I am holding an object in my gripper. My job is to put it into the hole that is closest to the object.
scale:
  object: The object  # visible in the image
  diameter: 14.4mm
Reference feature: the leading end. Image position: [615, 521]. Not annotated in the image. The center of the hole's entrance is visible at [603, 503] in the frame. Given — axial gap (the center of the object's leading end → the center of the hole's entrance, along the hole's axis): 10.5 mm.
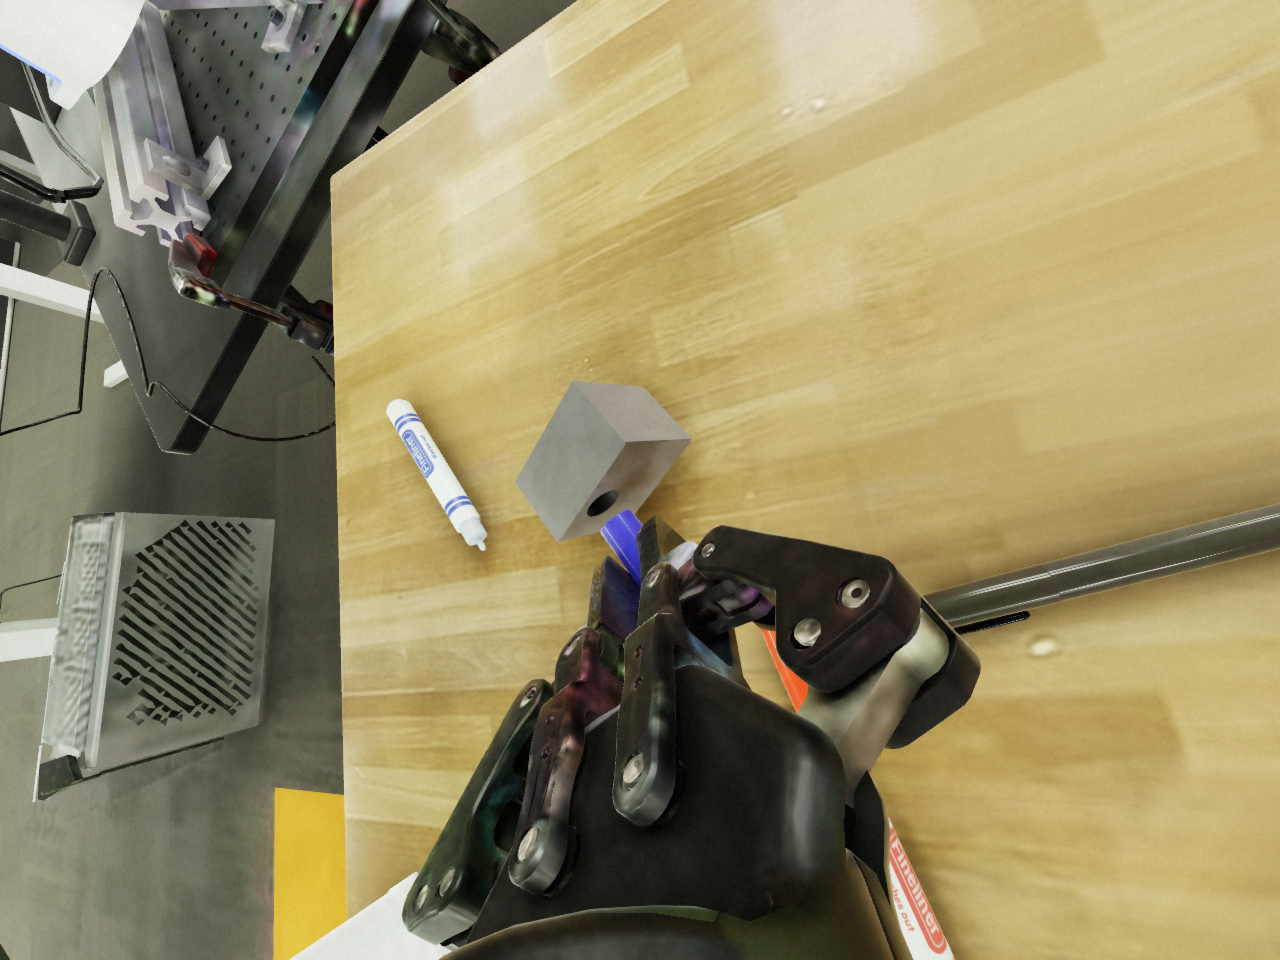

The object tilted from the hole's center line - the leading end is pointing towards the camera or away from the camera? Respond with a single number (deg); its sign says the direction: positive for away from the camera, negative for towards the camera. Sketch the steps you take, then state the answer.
Leading end at [615, 521]
10 mm back along its center line: [631, 542]
If it were straight, that would be at [631, 541]
The difference has a component of 1.0 px away from the camera
At about 0.84 px/mm, that's 1.0 / 0.84 = 1.2 mm
Its rear end leans asin(1.2 / 10) = 7° that way, so its leading end points towards the camera
=> -7
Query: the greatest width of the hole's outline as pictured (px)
39
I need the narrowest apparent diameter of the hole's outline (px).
15
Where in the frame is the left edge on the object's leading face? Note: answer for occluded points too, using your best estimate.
[600, 532]
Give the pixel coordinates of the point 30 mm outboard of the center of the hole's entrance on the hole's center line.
[649, 562]
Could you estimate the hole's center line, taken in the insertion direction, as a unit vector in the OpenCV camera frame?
[-0.59, -0.71, 0.39]
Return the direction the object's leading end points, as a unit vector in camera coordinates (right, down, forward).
[-0.59, -0.76, 0.28]
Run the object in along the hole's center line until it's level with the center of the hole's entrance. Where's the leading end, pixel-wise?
[600, 501]
